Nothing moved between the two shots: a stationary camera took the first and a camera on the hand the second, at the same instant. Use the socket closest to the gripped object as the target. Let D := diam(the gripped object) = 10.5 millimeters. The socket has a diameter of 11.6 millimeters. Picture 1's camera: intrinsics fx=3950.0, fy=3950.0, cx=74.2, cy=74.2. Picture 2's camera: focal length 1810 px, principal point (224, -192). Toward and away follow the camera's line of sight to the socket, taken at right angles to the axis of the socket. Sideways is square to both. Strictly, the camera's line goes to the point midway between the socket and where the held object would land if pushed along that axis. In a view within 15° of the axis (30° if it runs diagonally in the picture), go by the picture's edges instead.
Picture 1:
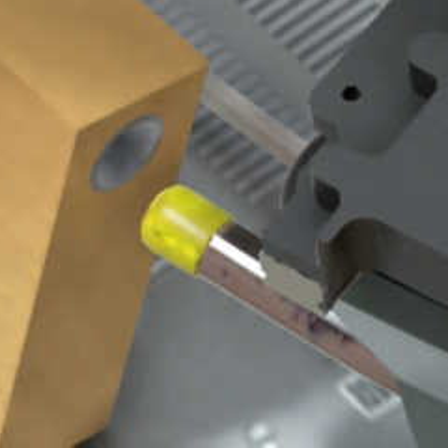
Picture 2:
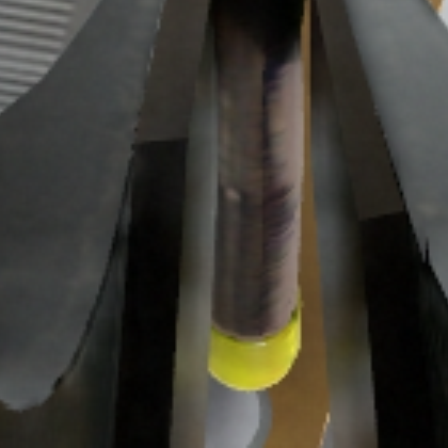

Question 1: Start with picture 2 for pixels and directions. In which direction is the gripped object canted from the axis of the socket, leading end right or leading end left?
Right
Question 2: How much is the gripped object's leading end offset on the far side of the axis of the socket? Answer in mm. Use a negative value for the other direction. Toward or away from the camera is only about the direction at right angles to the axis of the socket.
3.1
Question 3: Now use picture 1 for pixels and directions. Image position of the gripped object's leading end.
(156, 210)
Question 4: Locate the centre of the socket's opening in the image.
(127, 153)
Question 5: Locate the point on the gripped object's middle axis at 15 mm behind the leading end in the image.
(241, 263)
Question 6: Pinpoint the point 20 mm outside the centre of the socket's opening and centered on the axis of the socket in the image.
(220, 238)
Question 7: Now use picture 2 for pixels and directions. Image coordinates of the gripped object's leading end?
(248, 351)
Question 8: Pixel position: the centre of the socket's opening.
(206, 407)
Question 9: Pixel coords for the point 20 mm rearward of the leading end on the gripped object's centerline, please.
(250, 248)
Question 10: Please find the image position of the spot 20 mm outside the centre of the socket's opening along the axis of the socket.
(246, 320)
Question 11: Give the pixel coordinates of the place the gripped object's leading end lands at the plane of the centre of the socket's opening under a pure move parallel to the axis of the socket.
(230, 389)
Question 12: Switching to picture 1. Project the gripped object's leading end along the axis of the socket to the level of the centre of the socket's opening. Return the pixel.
(114, 172)
